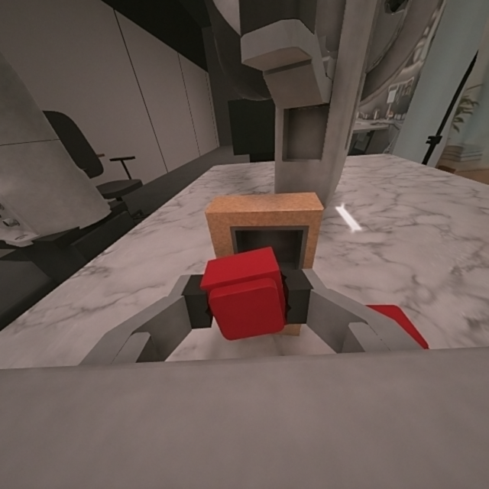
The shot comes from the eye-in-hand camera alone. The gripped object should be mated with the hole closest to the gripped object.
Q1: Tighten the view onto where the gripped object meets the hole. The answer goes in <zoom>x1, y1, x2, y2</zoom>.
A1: <zoom>170, 200, 330, 360</zoom>
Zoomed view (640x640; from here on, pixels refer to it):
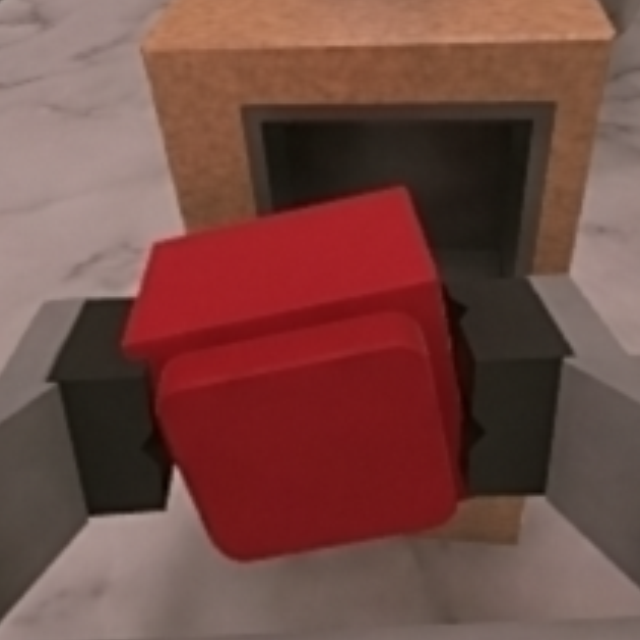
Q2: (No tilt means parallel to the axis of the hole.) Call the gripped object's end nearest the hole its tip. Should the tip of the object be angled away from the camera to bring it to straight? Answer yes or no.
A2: no
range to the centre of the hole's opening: 9.7 cm
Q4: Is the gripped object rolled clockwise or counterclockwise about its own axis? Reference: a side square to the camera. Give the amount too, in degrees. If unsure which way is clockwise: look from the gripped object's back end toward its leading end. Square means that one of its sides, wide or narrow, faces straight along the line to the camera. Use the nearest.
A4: counterclockwise, 10 deg
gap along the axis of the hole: 13.1 mm
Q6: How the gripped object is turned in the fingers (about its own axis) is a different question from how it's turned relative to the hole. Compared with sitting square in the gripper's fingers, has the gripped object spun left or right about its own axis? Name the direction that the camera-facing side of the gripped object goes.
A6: left
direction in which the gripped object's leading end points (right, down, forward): [-0.03, -0.45, 0.89]
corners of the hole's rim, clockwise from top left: (259, 120), (534, 118), (509, 314), (286, 306)
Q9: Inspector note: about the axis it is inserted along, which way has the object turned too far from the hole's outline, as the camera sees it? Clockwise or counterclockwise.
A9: counterclockwise
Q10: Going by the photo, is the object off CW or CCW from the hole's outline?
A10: It's off 9° CCW.
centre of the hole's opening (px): (393, 224)
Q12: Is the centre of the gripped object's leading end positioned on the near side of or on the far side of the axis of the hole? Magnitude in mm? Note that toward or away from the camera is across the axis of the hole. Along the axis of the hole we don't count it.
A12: far side, 6.0 mm
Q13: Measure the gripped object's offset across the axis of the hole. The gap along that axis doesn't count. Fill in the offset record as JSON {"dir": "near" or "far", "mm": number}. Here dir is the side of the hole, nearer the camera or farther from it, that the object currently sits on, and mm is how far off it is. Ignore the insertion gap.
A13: {"dir": "far", "mm": 6.0}
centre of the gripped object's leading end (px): (306, 315)
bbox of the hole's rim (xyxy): [259, 118, 534, 314]
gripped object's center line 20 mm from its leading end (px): (313, 435)
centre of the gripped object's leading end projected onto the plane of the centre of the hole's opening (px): (317, 248)
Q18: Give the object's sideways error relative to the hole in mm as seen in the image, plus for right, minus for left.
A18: -10.6 mm
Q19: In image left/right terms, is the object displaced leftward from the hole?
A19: Yes
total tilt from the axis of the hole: 13 deg
